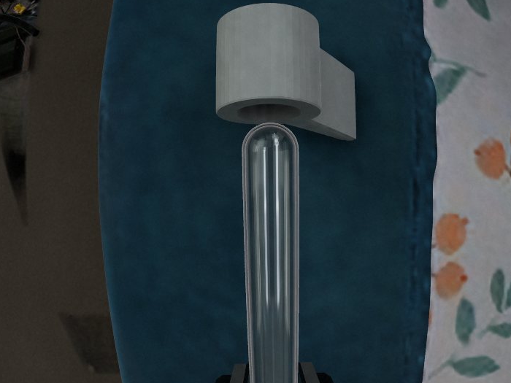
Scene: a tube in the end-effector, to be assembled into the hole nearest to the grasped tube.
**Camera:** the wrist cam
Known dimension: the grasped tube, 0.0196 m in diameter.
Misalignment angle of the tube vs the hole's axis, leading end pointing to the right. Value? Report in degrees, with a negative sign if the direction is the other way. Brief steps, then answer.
Leading end at [269, 123]
50 mm back along its center line: [271, 260]
If it were straight, that would be at [271, 261]
The difference has a component of 0.2 px to the right
At about 2.79 px/mm, that's 0.2 / 2.79 = 0.1 mm
Its back end leans asin(0.1 / 50) = 0° that way
=> 0
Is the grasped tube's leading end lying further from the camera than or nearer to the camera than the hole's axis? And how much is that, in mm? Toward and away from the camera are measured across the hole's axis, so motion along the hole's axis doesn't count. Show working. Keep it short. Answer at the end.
Leading end at [269, 123], hole at [268, 112]
Gap along the axis ≈ 6.1 mm
Pushed straight in, it lands at [269, 107]
Its miss has a component of 5.8 px nearer to the camera
Scale that way ≈ 0.72 px/mm
Offset = 5.8 / 0.72 = 8.1 mm
=> 8.1 mm nearer
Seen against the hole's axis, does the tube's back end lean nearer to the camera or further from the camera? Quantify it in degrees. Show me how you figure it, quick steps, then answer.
If it were straight, the tube would be seen about 76° from end-on
It's seen about 79° from end-on
Its back end leans 79 - 76 = 3° further from the camera, so its leading end points nearer to the camera
=> 3° further
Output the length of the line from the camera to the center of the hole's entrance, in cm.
14.6 cm
